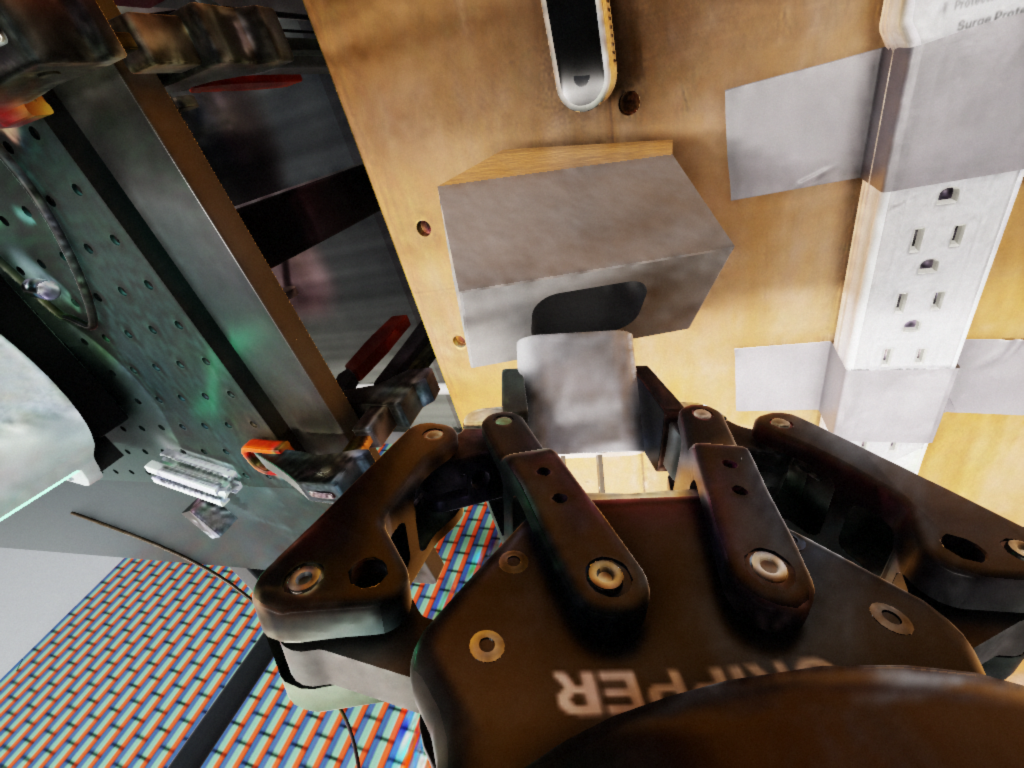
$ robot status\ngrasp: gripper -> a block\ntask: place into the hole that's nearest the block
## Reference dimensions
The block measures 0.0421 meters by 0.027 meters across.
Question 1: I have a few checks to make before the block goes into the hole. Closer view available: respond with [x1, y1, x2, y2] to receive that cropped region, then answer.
[390, 180, 720, 510]
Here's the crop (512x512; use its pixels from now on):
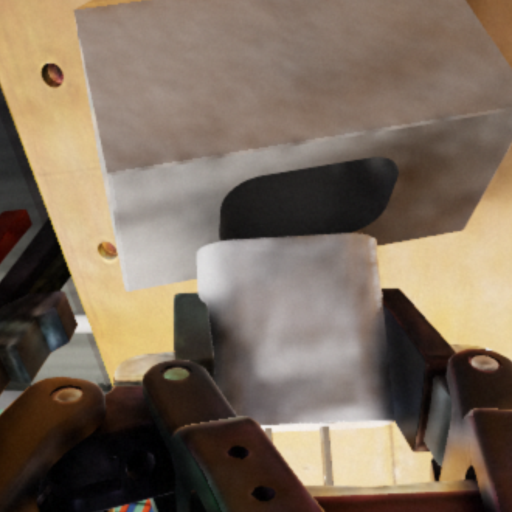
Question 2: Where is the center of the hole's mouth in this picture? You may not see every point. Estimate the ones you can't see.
[307, 207]
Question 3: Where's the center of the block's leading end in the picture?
[284, 254]
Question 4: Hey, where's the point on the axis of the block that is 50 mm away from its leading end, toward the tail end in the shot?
[298, 466]
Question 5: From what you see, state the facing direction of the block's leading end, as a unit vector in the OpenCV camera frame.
[-0.03, -0.97, 0.22]
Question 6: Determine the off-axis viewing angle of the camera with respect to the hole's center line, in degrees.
55°
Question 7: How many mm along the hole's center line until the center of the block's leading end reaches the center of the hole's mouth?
7.7 mm
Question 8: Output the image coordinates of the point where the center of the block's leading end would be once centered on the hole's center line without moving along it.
[316, 232]
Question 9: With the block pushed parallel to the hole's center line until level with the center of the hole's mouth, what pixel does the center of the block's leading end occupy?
[275, 230]
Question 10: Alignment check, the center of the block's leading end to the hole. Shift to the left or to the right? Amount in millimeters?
right, 9.0 mm
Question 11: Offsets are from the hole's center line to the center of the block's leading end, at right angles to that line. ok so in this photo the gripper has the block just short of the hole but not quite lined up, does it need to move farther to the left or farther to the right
farther to the right
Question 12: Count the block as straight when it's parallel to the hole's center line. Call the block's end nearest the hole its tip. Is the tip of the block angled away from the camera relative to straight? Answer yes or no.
no
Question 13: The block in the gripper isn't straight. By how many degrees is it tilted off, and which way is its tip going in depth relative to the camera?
14°, tip toward the camera
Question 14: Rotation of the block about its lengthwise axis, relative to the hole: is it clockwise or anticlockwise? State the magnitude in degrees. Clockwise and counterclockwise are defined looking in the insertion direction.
anticlockwise, 6°
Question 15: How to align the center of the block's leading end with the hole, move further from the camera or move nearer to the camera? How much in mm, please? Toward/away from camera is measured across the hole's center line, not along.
nearer, 4.2 mm
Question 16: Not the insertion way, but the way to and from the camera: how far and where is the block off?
4.2 mm too far from the camera
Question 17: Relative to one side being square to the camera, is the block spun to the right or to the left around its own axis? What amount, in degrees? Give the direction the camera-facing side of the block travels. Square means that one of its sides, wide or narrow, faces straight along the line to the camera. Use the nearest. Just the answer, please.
right, 4°
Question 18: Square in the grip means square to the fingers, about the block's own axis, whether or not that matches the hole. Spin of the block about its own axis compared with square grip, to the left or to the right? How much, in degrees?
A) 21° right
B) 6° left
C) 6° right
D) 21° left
B
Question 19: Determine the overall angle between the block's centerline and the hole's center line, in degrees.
20°
